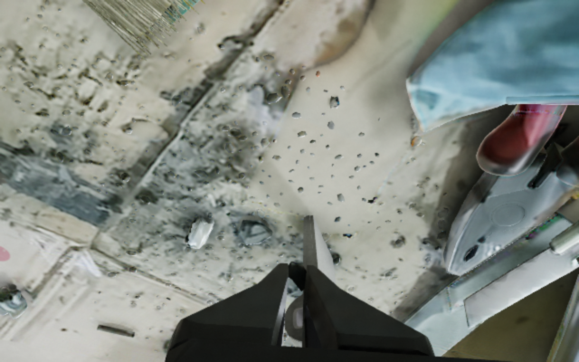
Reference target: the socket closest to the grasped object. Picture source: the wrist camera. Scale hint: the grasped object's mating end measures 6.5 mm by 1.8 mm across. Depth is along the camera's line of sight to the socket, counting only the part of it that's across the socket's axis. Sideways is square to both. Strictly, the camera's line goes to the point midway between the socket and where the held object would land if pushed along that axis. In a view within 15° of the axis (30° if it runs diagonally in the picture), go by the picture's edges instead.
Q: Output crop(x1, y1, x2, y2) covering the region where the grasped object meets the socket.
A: crop(280, 250, 380, 350)
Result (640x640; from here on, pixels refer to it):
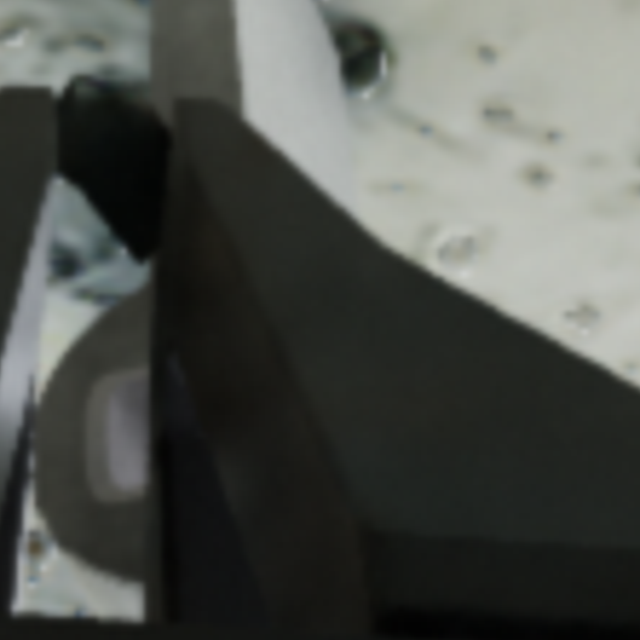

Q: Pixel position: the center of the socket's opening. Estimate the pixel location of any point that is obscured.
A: (207, 417)

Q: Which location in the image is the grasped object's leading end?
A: (157, 253)

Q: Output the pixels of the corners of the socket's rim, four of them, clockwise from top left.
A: (106, 386), (305, 343), (312, 449), (108, 492)

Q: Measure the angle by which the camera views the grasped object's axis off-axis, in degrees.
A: 50 deg

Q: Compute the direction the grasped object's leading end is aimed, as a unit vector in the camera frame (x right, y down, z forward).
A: [0.36, 0.79, 0.49]

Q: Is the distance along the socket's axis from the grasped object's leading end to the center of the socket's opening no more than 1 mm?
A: No

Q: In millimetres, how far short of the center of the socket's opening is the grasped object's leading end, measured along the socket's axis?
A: 14 mm

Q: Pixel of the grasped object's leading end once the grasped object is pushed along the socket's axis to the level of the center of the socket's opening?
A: (235, 401)

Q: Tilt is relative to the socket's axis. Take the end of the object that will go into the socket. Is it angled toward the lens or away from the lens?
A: Toward the lens
